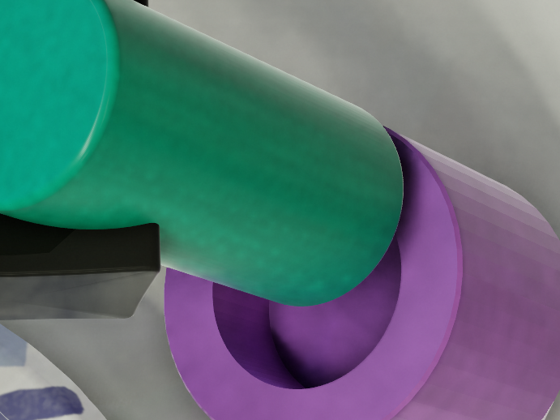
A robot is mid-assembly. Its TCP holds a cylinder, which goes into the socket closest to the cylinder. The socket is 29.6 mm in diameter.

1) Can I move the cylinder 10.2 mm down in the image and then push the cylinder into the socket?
Not yet. Tilt the cylinder's tail end 4 degrees towards the camera, pivoting on its leading end. Then make that move, and slide it straight in.
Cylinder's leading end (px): [316, 204]
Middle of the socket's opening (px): [304, 280]
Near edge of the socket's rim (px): [392, 315]
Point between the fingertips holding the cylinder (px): [141, 147]
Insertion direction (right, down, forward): [0.56, 0.16, 0.81]
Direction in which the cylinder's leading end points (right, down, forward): [0.61, 0.18, 0.77]
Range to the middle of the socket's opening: 28.7 cm
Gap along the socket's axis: 3.6 mm
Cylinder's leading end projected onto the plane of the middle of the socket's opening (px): [329, 209]
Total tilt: 4 degrees
